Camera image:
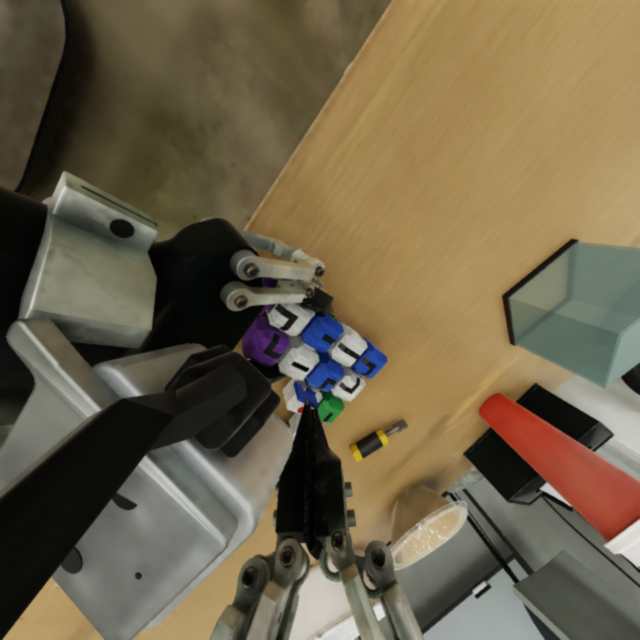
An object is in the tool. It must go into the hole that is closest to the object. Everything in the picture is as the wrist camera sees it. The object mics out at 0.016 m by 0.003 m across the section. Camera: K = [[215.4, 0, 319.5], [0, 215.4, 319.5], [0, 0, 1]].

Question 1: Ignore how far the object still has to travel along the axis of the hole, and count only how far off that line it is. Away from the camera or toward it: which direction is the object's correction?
Toward the camera.

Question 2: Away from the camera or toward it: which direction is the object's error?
Away from the camera.

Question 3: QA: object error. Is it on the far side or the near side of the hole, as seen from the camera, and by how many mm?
Far side, 2.3 mm

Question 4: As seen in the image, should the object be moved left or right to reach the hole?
Right

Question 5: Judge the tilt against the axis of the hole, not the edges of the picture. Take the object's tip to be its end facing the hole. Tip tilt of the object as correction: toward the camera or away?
As correction, the tip should be tilted 14° toward the camera.

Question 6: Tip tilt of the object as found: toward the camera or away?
As found, the tip is tilted 14° away from the camera.

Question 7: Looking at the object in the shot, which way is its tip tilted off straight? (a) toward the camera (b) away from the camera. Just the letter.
b
